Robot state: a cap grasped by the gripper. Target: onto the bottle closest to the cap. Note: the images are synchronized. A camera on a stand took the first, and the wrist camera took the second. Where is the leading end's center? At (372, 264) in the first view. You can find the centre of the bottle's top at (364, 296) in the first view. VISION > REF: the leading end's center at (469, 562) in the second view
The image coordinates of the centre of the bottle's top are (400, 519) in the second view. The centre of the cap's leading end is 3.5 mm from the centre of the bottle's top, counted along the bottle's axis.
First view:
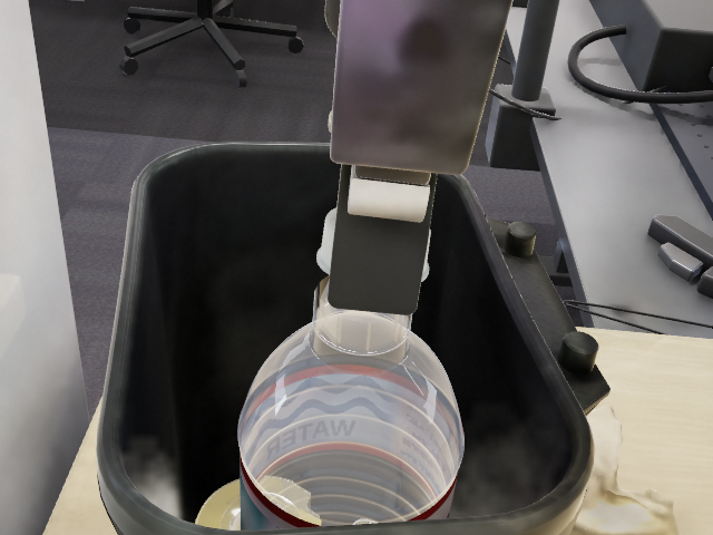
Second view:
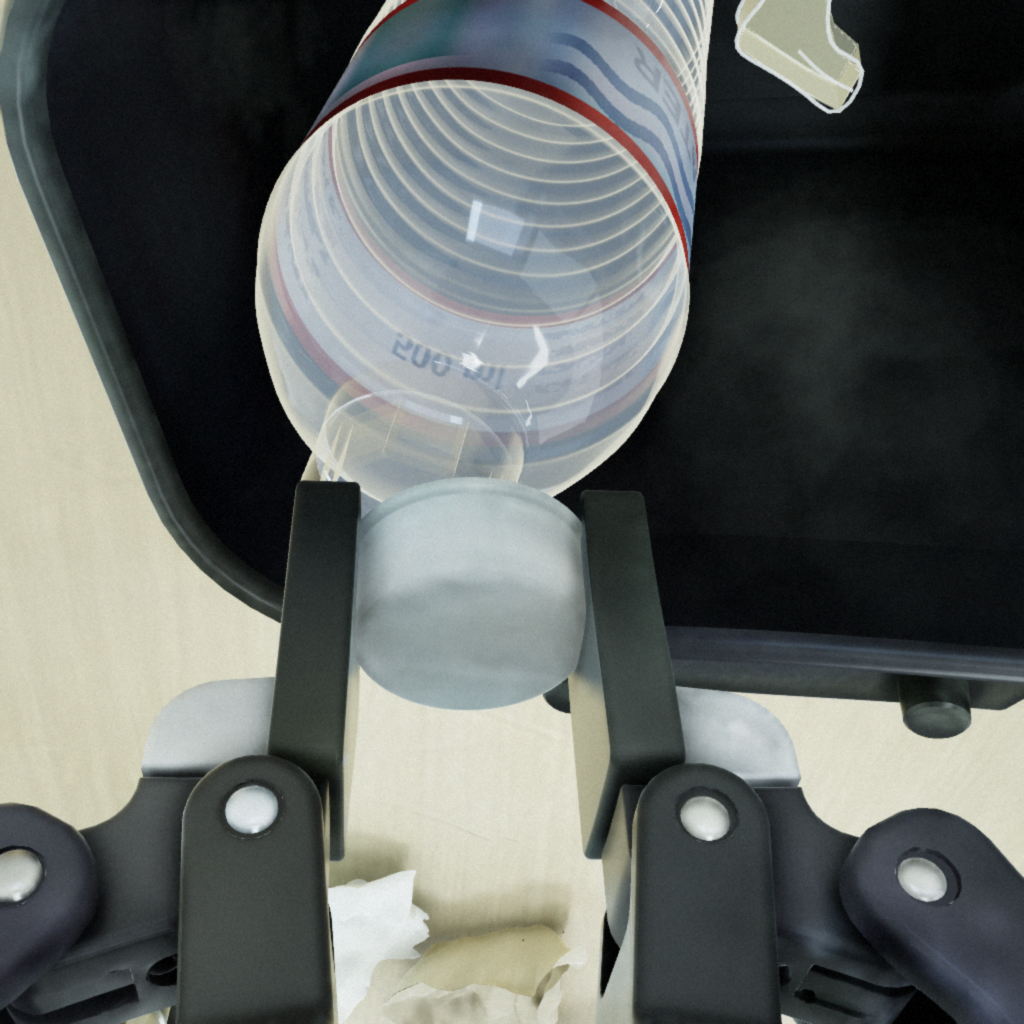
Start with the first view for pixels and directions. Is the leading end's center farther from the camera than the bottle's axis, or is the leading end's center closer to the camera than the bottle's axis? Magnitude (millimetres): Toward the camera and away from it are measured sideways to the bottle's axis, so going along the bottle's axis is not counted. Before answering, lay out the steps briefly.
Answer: The first view: leading end at (372, 264), bottle at (364, 296)
The second view: leading end at (469, 562), bottle at (400, 519)
Let g be the gap along the axis, d the offset away from the first view's camera, and s the offset to the right in the first view
s ≈ 1.4 mm
In the first view it looks 8.3 mm out along the axis: 0.8 g + 0.6 d = 8.3
In the second view it looks 9.3 mm across the axis (right is positive): 0.99 d + 0.16 s = 9.3
Solving: g = 3.5 mm, d = 9.2 mm
Answer: Farther, 9.2 mm

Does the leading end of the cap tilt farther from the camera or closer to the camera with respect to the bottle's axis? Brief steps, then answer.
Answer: Leading end at (372, 264)
10 mm back along its center line: (377, 229)
If it were straight, that would be at (375, 232)
The difference has a component of 4.3 px farther from the camera
At about 2.14 px/mm, that's 4.3 / 2.14 = 2.0 mm
Its back end leans asin(2.0 / 10) = 12° that way, so its leading end points closer to the camera
Answer: Closer

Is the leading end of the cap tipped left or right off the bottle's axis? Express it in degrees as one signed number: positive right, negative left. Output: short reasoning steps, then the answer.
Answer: Leading end at (372, 264)
10 mm back along its center line: (377, 229)
If it were straight, that would be at (375, 232)
The difference has a component of 1.5 px right
At about 3.96 px/mm, that's 1.5 / 3.96 = 0.4 mm
Its back end leans asin(0.4 / 10) = 2° that way, so its leading end points left
Answer: -2

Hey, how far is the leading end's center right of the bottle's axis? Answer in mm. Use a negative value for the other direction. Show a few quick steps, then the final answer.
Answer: Leading end at (372, 264), bottle at (364, 296)
Gap along the axis ≈ 3.5 mm
Pushed straight on, it lands at (371, 275)
Its miss has a component of 5.3 px right
Scale that way ≈ 3.9 px/mm
Offset = 5.3 / 3.9 = 1.4 mm
Answer: 1.4

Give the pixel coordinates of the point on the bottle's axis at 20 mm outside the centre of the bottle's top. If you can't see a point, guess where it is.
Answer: (370, 229)

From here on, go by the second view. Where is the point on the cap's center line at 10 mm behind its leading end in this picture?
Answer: (471, 630)

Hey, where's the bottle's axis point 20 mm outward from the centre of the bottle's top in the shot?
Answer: (359, 647)

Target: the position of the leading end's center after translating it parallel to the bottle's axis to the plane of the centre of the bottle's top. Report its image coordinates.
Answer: (474, 541)
